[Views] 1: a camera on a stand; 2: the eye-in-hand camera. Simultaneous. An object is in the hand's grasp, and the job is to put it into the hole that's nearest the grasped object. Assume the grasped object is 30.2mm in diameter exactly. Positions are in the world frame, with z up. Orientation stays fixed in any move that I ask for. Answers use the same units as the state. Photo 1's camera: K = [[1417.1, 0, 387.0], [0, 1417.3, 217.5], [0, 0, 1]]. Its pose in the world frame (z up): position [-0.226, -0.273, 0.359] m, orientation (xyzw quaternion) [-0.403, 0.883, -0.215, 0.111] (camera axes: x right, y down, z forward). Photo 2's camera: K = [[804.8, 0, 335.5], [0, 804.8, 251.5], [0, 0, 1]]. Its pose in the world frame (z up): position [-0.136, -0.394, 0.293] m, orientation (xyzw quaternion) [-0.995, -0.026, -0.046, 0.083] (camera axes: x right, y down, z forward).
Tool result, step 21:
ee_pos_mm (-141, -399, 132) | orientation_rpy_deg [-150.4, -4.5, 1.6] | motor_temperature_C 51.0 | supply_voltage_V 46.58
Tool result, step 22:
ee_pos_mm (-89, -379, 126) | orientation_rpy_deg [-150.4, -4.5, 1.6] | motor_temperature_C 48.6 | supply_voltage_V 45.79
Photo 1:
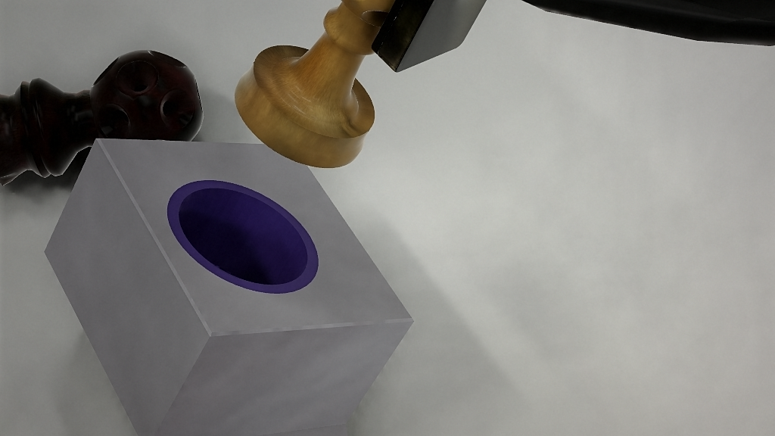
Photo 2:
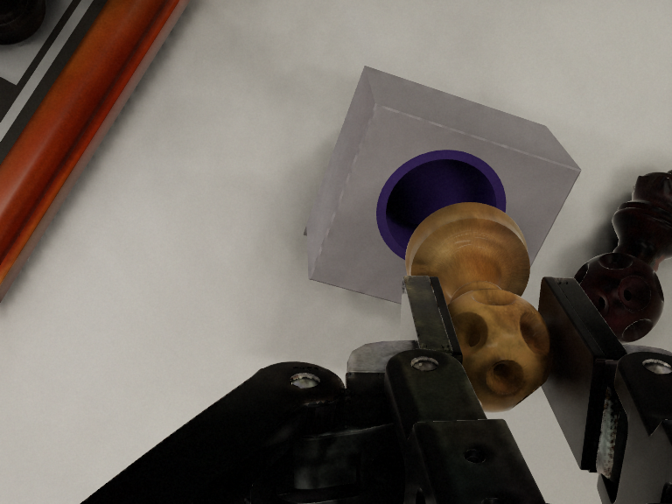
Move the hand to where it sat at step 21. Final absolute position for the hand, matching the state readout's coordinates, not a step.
(-141, -399, 132)
